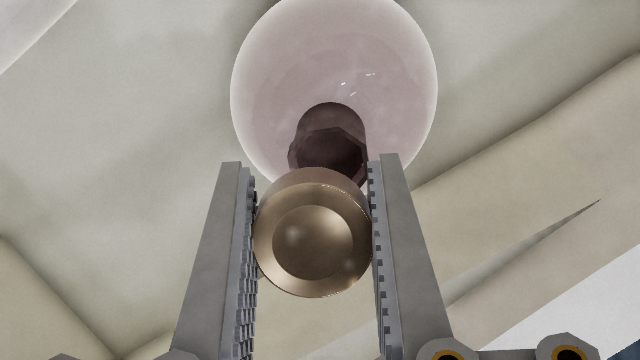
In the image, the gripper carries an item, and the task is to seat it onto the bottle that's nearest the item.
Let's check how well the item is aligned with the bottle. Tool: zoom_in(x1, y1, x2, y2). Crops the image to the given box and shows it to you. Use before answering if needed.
zoom_in(180, 50, 400, 270)
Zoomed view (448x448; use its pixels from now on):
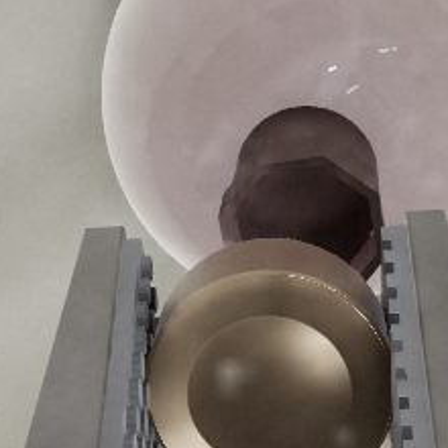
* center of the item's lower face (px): (272, 348)
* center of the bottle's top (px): (302, 236)
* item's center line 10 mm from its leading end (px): (271, 378)
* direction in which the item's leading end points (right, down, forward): [0.01, -0.29, 0.96]
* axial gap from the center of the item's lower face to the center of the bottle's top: 22 mm
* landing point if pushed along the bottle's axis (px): (279, 277)
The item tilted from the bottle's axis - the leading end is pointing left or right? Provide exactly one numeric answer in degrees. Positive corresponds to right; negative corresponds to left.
-1
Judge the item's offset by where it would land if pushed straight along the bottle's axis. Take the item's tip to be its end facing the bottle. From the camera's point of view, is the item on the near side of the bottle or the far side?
The far side.
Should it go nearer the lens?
Yes
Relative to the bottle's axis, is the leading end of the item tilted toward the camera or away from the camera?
away
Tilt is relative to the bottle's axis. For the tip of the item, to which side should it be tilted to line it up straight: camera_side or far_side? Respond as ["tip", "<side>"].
["tip", "camera_side"]
